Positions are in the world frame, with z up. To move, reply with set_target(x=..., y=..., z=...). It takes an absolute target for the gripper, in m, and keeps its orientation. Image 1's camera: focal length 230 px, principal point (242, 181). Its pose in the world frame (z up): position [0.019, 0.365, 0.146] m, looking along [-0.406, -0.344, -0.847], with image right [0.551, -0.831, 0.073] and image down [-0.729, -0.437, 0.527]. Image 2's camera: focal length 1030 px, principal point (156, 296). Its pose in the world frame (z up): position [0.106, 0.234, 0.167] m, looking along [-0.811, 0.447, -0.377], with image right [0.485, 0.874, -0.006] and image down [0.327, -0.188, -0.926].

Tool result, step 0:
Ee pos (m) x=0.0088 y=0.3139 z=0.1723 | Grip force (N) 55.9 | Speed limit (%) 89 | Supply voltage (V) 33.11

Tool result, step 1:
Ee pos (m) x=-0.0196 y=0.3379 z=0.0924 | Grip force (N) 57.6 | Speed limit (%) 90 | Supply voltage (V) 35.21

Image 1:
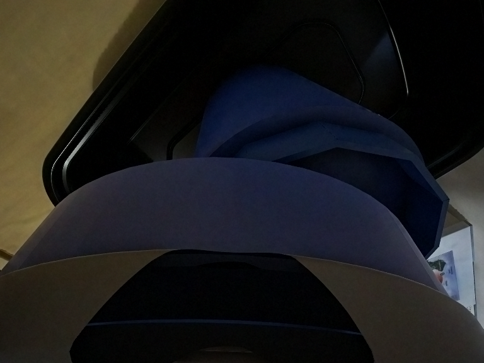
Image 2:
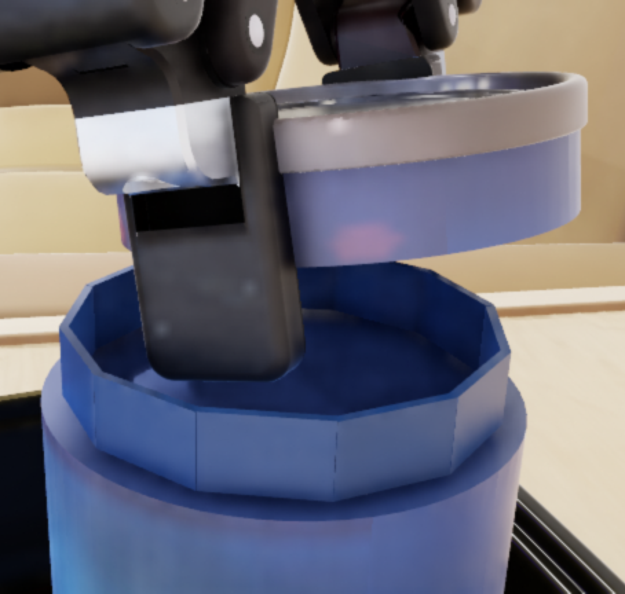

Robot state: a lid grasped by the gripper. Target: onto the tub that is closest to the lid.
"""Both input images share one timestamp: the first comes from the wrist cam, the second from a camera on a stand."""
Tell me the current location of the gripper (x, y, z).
x=-0.0196 y=0.3379 z=0.0924
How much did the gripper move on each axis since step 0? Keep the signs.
x=-0.0284 y=0.0240 z=-0.0799
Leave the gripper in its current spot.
set_target(x=-0.0196, y=0.3379, z=0.0924)
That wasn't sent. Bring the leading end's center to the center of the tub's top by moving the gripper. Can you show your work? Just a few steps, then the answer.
Now at x=-0.0196 y=0.3379 z=0.0924
Move by x=0.0119 y=-0.0200 z=-0.0088
x: -0.0196 + 0.0119 = -0.0077
y: 0.3379 - 0.0200 = 0.3179
z: 0.0924 - 0.0088 = 0.0836
Final answer: set_target(x=-0.0077, y=0.3179, z=0.0836)
